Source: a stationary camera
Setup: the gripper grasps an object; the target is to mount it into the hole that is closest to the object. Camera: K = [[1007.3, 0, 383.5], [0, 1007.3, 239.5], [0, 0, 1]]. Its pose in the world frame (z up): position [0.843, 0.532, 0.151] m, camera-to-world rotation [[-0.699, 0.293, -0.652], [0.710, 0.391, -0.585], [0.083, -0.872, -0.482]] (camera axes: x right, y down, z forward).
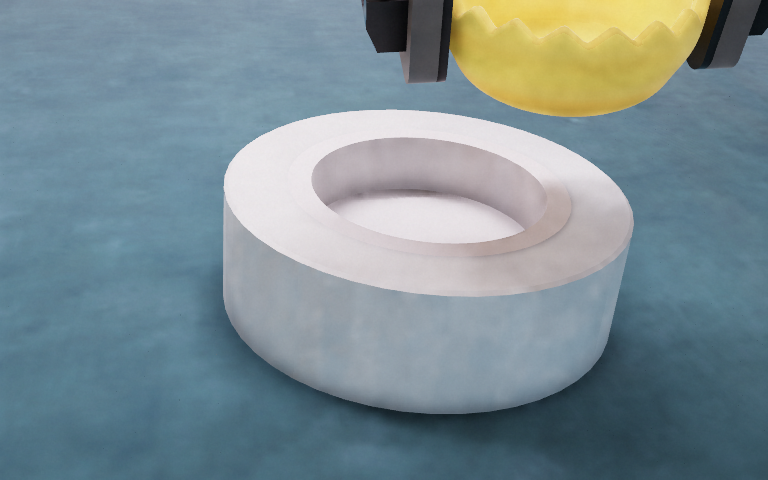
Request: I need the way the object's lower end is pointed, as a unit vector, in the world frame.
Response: [-0.14, -0.02, -0.99]
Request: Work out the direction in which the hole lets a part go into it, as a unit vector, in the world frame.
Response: [0.00, 0.00, -1.00]
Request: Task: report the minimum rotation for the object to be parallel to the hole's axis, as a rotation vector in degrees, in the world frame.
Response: [1, -8, 0]
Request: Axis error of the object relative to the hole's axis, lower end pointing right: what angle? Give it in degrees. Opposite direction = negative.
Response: 4
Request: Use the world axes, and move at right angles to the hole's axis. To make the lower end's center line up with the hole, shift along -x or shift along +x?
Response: +x
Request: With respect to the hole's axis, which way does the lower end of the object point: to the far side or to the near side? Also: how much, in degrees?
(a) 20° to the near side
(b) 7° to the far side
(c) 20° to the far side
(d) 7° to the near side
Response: b
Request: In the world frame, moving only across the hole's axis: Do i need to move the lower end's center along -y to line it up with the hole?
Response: yes
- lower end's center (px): [558, 83]
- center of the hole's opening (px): [429, 185]
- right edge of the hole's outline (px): [548, 201]
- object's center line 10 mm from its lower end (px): [564, 32]
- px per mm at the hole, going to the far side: 2.2
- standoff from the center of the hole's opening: 23.5 mm
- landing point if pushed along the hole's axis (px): [538, 196]
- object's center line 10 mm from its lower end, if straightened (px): [568, 30]
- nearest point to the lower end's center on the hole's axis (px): [442, 71]
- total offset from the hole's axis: 21.6 mm
